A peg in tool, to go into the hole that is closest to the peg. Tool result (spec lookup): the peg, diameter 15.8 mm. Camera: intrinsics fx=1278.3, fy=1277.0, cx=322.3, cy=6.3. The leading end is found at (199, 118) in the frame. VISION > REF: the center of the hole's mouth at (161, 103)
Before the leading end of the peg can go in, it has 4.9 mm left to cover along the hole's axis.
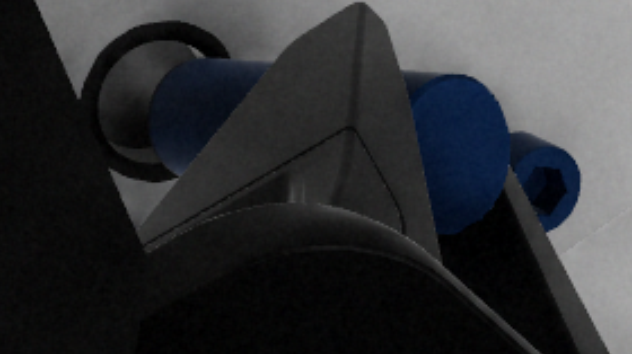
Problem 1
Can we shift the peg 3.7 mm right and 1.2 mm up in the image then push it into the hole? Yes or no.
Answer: No. That move goes the wrong way. Swing the peg's back end 12.0 deg left and 9.0 deg down in the image, pivoting on its leading end. Shift the peg 3.7 mm left and 1.2 mm up in the image. Then slide it straight in.
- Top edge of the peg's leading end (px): (193, 57)
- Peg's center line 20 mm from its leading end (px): (287, 130)
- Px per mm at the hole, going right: 7.4
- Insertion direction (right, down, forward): [-0.41, -0.18, 0.89]
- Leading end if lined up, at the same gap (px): (172, 112)
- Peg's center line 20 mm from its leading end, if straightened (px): (256, 162)
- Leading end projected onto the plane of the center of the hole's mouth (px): (187, 108)
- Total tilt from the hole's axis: 15.1 deg
